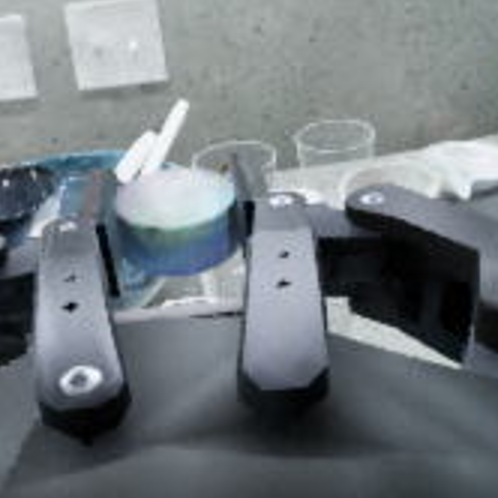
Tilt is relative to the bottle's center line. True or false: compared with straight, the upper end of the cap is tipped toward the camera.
True
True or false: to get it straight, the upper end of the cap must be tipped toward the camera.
False
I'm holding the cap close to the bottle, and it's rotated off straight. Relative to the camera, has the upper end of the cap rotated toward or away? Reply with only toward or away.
toward
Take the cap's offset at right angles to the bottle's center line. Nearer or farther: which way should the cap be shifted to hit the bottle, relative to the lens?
Nearer
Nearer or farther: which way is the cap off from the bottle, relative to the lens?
Farther
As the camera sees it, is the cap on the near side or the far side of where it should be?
the far side
